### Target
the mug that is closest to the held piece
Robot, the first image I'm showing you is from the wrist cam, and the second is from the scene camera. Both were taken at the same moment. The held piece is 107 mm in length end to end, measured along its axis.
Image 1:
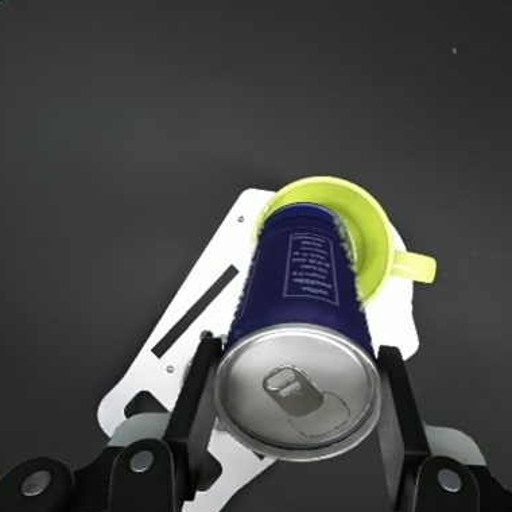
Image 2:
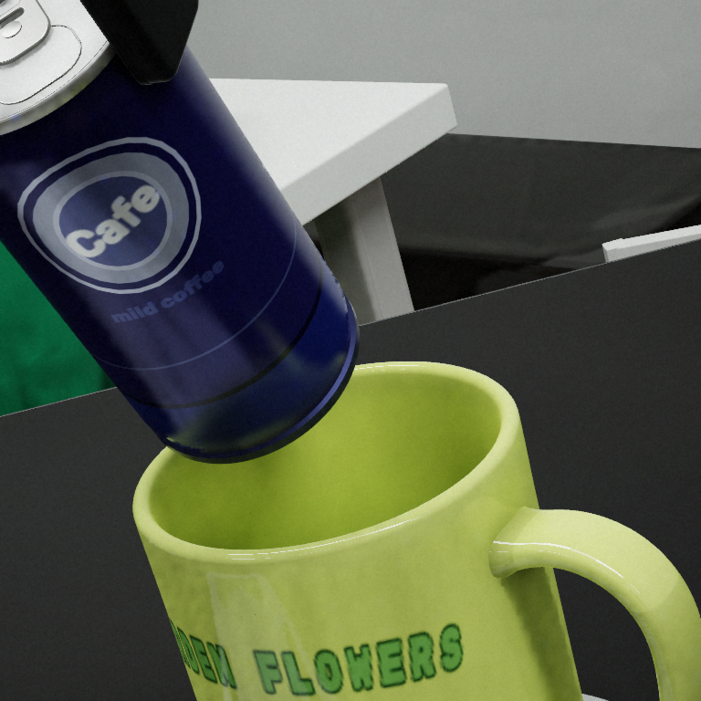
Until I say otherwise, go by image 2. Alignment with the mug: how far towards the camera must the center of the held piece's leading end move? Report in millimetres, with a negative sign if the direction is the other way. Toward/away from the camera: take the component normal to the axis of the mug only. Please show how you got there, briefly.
Leading end at (252, 366), mug at (322, 451)
Gap along the axis ≈ 21.0 mm
Pushed straight in, it lands at (277, 452)
Its miss has a component of 11.0 px away from the camera
Scale that way ≈ 1.98 px/mm
Offset = 11.0 / 1.98 = 5.6 mm
Final answer: +5.6
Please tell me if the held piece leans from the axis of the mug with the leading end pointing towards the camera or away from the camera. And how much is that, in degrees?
Away, 24 degrees
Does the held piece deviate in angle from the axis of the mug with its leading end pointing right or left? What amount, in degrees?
Right, 13 degrees
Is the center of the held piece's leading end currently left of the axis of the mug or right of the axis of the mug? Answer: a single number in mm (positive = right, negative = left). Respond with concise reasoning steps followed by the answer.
Leading end at (252, 366), mug at (322, 451)
Gap along the axis ≈ 21.0 mm
Pushed straight in, it lands at (277, 452)
Its miss has a component of 44.1 px left
Scale that way ≈ 4.64 px/mm
Offset = 44.1 / 4.64 = 9.5 mm
Final answer: -9.5
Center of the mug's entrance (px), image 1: (322, 247)
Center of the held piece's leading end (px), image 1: (303, 245)
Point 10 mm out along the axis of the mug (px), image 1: (323, 247)
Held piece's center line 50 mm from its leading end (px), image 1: (301, 295)
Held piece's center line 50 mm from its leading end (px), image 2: (148, 220)
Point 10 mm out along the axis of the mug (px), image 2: (311, 410)
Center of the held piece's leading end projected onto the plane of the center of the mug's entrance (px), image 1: (303, 246)
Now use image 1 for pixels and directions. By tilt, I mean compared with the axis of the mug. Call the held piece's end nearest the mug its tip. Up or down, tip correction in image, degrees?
Down 27°
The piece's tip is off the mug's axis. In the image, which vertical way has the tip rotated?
Up
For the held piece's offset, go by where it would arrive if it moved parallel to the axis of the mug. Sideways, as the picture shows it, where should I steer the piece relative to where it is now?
Further right
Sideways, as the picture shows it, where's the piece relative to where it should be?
Too far left
